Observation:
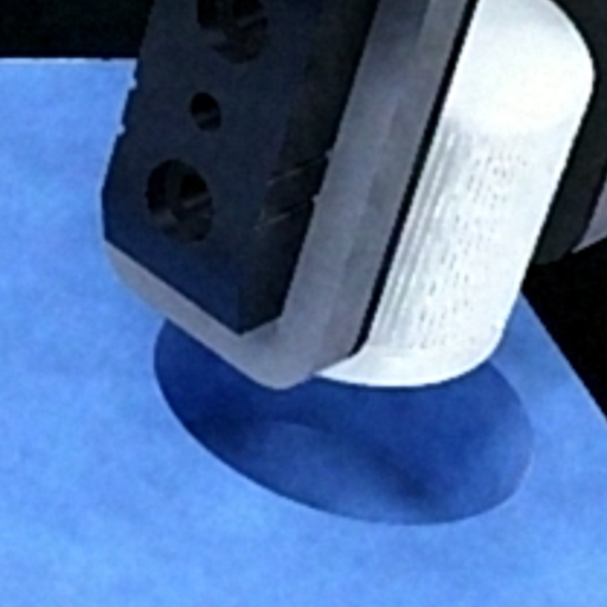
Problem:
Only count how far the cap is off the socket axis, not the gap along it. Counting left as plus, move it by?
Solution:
-4 mm

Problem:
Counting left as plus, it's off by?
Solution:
4 mm

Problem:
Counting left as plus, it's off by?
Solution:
4 mm

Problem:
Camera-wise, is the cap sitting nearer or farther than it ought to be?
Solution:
farther

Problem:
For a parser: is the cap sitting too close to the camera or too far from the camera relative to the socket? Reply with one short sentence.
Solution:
It is too far from the camera.

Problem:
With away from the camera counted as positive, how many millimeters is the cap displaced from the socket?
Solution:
4 mm
